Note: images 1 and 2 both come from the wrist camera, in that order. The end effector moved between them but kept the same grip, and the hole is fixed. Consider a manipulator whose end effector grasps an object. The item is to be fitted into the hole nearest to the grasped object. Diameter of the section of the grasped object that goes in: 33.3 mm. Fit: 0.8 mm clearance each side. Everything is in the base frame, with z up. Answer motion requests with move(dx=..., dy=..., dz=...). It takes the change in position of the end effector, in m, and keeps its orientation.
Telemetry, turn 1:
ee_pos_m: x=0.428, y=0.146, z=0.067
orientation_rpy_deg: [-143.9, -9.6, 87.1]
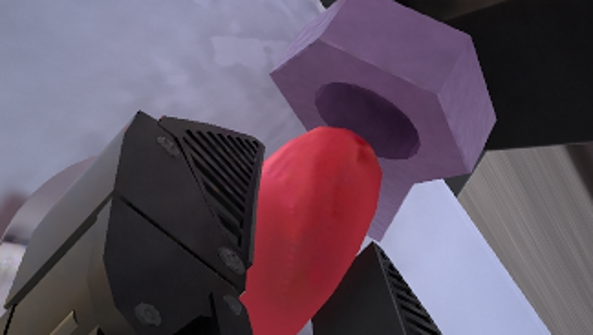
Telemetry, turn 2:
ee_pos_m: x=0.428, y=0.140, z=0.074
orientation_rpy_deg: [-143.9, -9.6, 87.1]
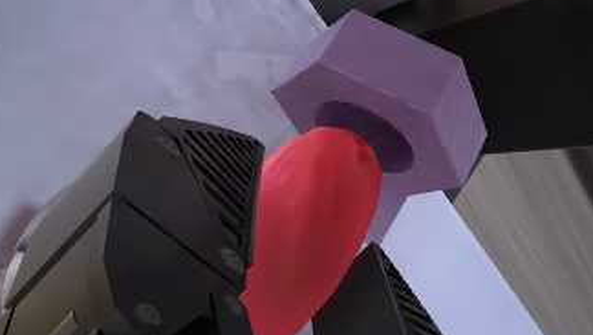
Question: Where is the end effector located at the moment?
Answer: x=0.428, y=0.140, z=0.074
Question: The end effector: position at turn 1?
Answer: x=0.428, y=0.146, z=0.067
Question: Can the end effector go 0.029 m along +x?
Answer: move(dx=0.029, dy=0.000, dz=0.000)
